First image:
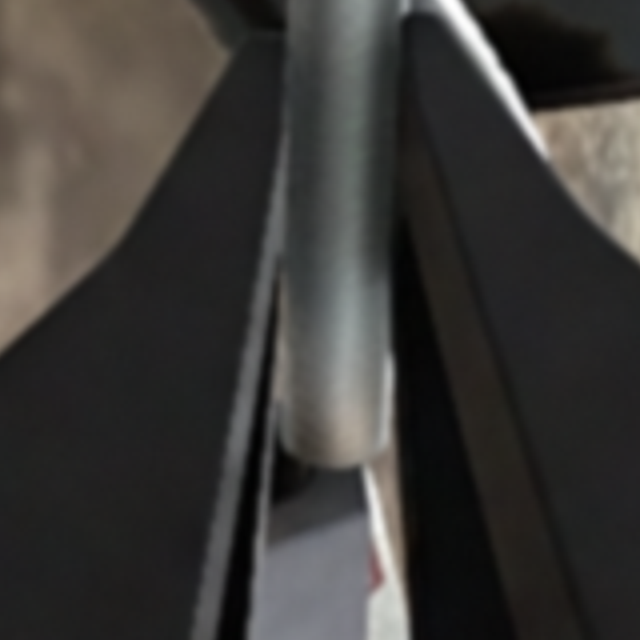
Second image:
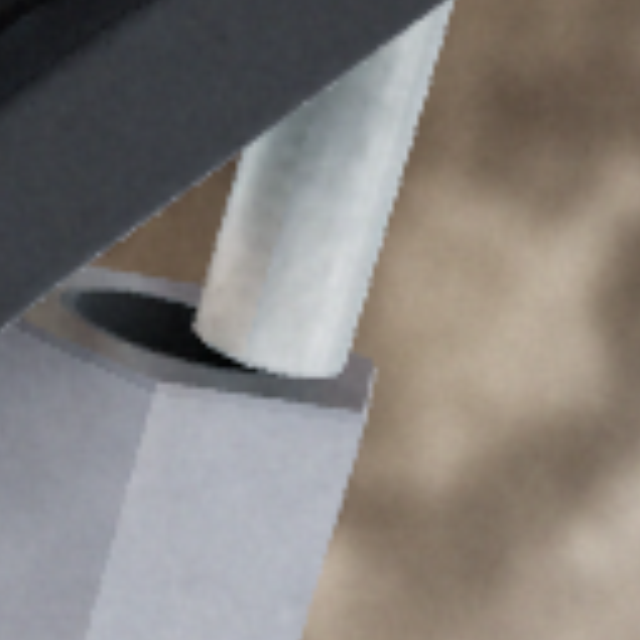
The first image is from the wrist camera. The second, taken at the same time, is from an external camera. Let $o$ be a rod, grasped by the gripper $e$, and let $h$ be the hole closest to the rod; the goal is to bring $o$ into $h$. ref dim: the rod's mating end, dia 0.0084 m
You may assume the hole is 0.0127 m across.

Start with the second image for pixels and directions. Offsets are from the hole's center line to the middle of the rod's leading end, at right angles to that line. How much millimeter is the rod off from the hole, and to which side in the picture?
4.7 mm to the right
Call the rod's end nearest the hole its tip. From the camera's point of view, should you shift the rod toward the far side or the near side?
The far side
